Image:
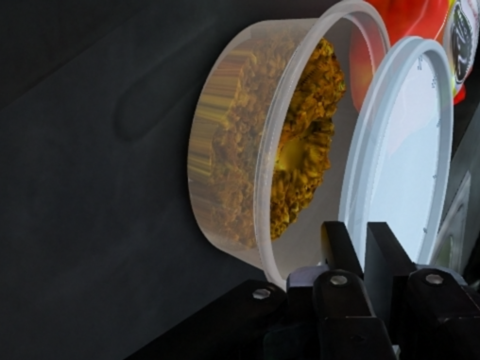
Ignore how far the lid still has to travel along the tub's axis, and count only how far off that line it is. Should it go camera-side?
Yes.

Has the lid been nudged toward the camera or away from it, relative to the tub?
Away from it

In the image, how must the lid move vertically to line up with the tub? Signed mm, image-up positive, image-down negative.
+8 mm

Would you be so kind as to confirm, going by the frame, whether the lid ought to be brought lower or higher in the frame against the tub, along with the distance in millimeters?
Higher, 8 mm

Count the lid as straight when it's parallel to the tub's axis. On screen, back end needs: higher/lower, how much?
Lower, 5°
